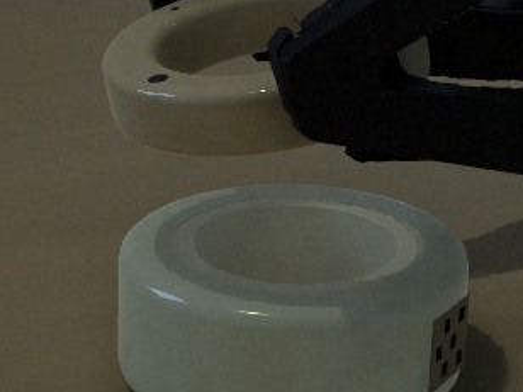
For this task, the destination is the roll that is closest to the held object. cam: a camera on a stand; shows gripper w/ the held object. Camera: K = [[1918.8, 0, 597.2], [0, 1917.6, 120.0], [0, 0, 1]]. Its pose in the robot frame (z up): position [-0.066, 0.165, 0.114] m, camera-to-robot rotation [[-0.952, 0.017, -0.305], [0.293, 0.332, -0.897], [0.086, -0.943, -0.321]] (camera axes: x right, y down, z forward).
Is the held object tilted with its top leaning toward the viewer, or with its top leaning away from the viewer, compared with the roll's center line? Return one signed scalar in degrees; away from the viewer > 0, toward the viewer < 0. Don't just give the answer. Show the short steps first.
Lower end at [274, 91]
10 mm back along its center line: [260, 15]
If it were straight, that would be at [276, 13]
The difference has a component of 1.7 px toward the viewer
At about 2.32 px/mm, that's 1.7 / 2.32 = 0.7 mm
Its top leans asin(0.7 / 10) = 4° that way, so its lower end points away from the viewer
So: -4
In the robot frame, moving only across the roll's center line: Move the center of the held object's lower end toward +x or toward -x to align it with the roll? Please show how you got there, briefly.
Move to the right ≈ 3.4 mm, along [-0.99, 0.16, 0.00]
Move away from the viewer ≈ 1.8 mm, along [-0.16, -0.99, 0.00]
x: 3.4 × -0.99 + 1.8 × -0.16 = -3.7 mm
So: -x
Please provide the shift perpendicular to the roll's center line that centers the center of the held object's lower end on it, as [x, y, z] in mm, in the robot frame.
[-3.7, -1.3, 0.0]
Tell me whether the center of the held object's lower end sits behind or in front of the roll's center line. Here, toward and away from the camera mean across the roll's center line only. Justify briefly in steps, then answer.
Lower end at [274, 91], roll at [296, 242]
Gap along the axis ≈ 20.7 mm
Pushed straight on, it lands at [268, 247]
Its miss has a component of 5.6 px toward the viewer
Scale that way ≈ 3.09 px/mm
Offset = 5.6 / 3.09 = 1.8 mm
So: in front
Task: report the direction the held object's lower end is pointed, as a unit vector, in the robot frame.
[-0.20, -0.04, -0.98]
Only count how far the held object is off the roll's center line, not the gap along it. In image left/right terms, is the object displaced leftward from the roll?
Yes
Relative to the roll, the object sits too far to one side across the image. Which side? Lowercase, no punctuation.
left
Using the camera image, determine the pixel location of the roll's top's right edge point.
[467, 246]
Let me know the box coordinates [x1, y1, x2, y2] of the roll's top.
[121, 180, 467, 314]
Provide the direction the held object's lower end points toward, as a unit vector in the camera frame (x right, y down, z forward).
[0.10, 0.91, 0.41]
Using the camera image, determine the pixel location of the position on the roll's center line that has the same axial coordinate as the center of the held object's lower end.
[302, 88]
